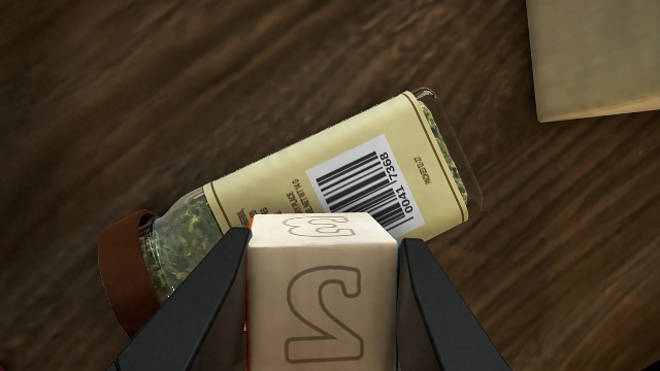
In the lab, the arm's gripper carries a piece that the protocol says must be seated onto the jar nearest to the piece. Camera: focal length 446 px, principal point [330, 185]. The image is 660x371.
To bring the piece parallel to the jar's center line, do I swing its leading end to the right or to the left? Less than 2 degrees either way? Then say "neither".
neither
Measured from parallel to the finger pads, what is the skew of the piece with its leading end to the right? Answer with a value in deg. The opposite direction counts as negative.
-6
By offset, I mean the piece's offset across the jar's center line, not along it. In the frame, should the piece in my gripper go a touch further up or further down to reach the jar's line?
up
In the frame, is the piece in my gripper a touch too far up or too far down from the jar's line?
down
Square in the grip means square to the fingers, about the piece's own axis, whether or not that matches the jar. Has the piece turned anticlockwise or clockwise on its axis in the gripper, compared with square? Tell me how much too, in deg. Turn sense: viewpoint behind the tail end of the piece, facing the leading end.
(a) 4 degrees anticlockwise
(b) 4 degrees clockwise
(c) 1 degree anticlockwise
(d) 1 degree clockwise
a
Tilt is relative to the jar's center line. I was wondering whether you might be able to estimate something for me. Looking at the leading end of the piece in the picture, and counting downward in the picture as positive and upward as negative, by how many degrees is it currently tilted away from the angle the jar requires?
-7°
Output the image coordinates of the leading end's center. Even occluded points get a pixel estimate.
[312, 267]
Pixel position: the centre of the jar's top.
[313, 215]
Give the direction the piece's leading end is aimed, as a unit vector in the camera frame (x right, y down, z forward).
[-0.11, -0.13, 0.99]
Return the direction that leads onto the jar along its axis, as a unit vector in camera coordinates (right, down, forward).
[-0.09, -0.01, 1.00]
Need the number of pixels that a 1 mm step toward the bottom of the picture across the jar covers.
3.6
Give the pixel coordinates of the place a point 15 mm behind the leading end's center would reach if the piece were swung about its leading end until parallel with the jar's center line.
[315, 279]
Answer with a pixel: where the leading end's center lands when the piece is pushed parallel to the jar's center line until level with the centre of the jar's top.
[311, 264]
